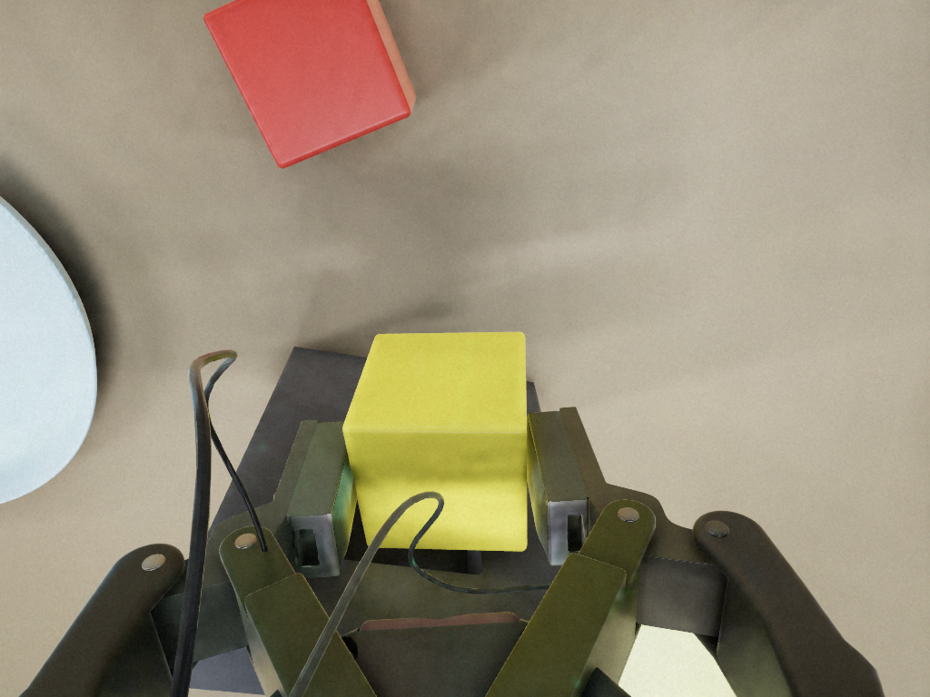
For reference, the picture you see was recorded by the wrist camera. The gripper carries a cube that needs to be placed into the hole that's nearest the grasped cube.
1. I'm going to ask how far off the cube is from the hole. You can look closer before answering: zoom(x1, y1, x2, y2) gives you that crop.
zoom(220, 240, 670, 690)
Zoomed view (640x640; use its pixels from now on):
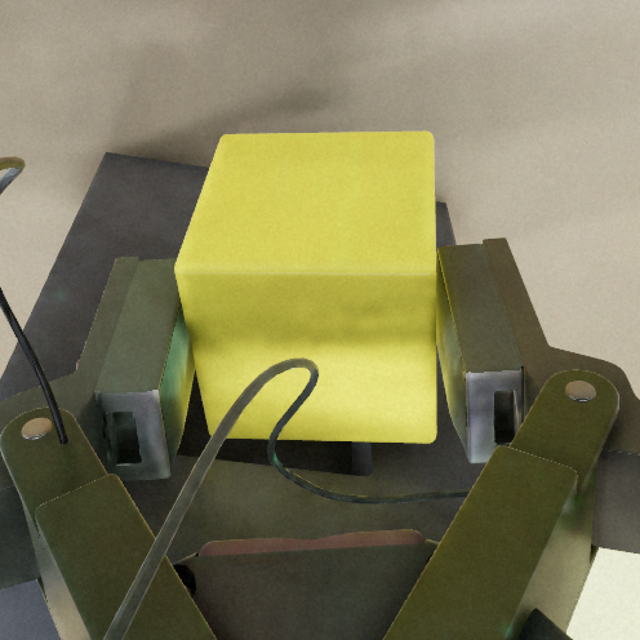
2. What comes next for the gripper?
Tilt the cube's rear end 13° right and 8° to the far side, pivoting on its leading end. Turn it 5° counterclockwise, as seen from its rear end. Move the cube 16.2 mm left and 2.0 mm to the near side. Then slide it straight in.
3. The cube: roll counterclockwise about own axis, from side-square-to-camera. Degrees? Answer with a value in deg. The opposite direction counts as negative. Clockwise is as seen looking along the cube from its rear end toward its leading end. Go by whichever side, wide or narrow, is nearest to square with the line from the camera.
-9
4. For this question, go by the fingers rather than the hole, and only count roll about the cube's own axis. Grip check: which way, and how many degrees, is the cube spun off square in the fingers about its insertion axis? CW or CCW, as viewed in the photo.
CW 6°
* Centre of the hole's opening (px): [257, 379]
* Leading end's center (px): [331, 360]
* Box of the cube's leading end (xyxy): [208, 290, 436, 447]
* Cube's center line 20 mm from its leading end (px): [324, 297]
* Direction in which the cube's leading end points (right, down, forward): [0.06, 0.83, 0.55]
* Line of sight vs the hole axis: 49°
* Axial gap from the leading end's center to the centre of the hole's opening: 8.0 mm
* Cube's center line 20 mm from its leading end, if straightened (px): [346, 292]
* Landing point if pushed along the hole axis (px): [325, 386]
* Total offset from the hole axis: 16.3 mm
